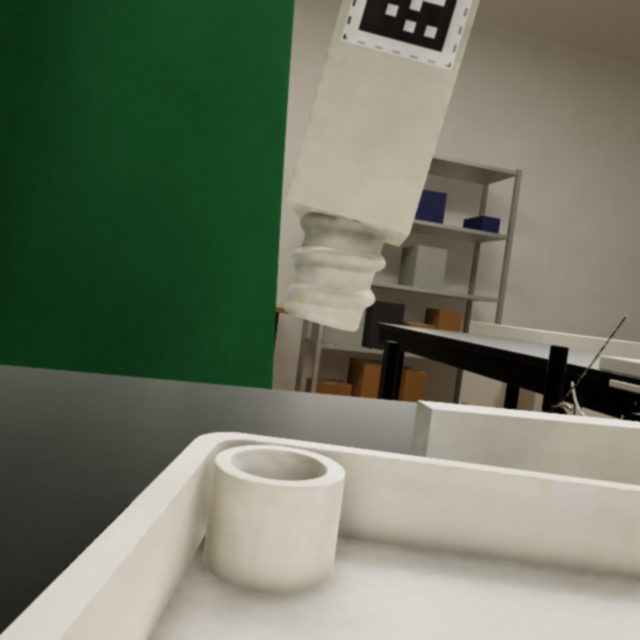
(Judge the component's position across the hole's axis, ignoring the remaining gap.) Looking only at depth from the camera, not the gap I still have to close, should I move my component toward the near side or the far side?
Toward the near side.
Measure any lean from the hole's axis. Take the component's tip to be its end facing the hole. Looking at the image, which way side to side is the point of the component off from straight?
Left
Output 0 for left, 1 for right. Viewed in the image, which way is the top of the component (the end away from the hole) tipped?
1
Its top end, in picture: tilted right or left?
right
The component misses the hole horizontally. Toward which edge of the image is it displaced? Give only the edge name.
right
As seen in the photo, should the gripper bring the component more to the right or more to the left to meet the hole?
It should bring it more to the left.
